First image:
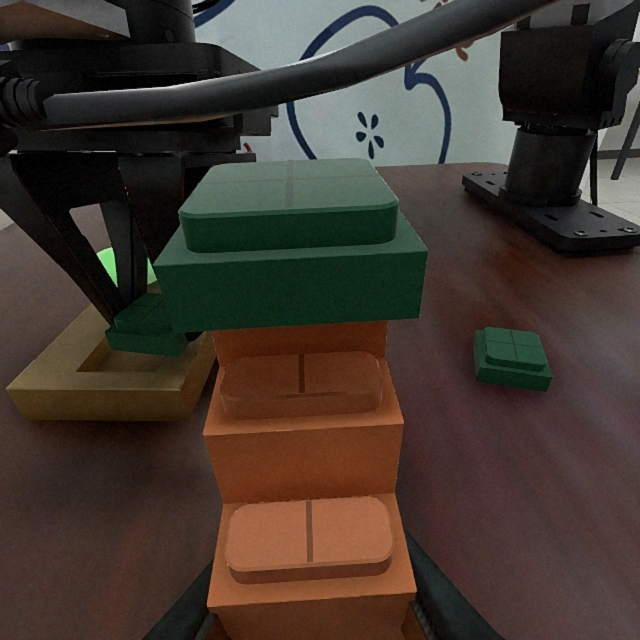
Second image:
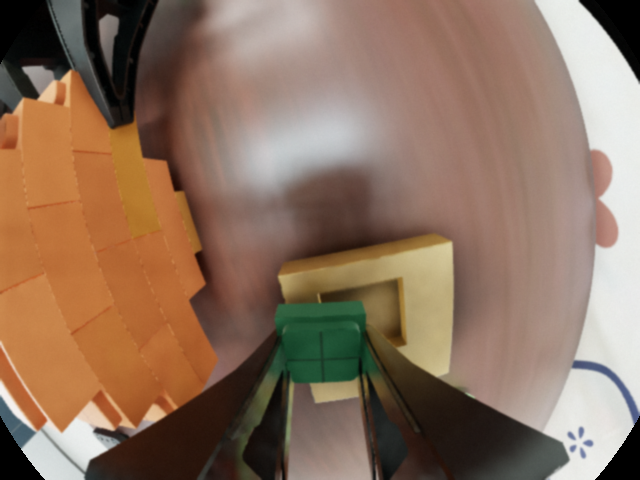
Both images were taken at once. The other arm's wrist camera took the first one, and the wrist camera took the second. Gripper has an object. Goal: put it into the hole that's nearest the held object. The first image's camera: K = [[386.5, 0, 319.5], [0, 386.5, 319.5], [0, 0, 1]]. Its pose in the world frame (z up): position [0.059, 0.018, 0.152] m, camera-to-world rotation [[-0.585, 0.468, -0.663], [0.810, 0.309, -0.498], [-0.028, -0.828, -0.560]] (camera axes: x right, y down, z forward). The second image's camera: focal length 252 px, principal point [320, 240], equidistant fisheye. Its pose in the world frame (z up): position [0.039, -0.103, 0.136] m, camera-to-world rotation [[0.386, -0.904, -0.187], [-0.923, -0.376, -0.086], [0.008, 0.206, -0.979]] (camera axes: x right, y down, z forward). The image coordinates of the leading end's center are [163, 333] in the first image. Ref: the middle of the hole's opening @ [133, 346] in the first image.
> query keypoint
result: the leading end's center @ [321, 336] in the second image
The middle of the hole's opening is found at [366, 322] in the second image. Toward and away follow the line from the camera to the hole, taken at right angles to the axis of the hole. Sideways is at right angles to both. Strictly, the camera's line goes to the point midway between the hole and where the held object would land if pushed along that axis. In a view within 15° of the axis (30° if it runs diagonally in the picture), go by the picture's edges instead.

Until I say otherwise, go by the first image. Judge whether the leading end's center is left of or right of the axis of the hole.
right
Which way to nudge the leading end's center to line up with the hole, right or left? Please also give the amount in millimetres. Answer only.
left, 14.0 mm
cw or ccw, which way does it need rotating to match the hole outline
ccw
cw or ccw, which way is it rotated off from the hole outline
cw
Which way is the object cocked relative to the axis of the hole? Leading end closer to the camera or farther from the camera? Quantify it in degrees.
closer, 3°
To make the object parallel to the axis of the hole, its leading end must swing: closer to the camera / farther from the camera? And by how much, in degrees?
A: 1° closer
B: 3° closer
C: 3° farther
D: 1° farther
C
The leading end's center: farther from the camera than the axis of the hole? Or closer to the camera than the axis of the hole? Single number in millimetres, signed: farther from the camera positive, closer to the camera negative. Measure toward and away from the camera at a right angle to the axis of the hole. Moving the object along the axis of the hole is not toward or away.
-13.9
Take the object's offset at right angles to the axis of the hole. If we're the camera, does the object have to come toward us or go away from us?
away from us
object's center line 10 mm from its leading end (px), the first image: [158, 314]
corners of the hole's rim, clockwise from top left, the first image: [114, 325], [182, 325], [155, 372], [75, 372]
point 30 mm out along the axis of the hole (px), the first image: [112, 293]
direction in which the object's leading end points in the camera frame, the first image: [0.02, 0.86, 0.51]
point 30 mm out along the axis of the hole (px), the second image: [380, 365]
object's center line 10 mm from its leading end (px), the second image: [322, 352]
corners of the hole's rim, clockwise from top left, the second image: [317, 293], [402, 276], [406, 345], [332, 360]
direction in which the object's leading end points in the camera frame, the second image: [-0.01, -0.27, 0.96]
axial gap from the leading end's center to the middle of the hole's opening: 10.8 mm
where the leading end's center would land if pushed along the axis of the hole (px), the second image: [321, 322]
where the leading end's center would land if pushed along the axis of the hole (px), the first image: [168, 352]
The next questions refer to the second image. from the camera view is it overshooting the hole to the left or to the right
to the left
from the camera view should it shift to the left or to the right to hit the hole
to the right
